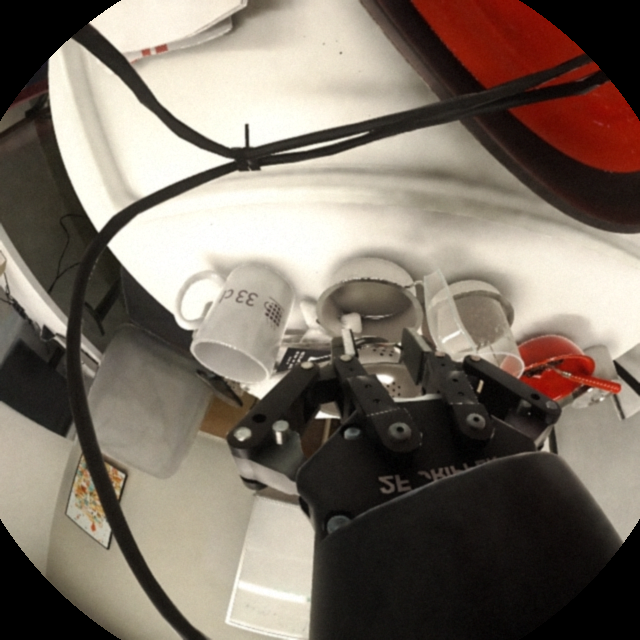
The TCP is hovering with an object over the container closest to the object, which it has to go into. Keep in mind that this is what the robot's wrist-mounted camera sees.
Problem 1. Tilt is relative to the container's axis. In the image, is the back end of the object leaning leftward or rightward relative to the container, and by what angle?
Rightward, 11°
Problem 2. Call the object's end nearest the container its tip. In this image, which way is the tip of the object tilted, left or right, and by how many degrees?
Left, 11 degrees
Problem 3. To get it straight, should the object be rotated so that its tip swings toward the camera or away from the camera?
Toward the camera
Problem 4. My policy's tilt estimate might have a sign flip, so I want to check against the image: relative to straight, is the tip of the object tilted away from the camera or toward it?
The tip is tilted away from the camera.
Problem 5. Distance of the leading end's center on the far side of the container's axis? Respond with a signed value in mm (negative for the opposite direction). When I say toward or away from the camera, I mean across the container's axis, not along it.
12.9
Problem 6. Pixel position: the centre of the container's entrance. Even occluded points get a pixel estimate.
x=368, y=318
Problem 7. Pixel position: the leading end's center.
x=364, y=355
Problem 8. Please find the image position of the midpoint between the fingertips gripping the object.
x=376, y=341
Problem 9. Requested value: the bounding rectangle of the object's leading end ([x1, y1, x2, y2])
[332, 336, 395, 371]
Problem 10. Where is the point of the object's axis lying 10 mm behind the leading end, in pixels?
x=365, y=365
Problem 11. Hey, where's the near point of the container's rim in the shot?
x=371, y=282
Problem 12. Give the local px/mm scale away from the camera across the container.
0.7
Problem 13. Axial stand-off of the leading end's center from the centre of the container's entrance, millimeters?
32.8 mm
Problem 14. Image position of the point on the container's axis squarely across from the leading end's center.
x=366, y=348
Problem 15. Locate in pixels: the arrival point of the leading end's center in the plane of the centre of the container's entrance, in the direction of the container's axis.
x=367, y=326
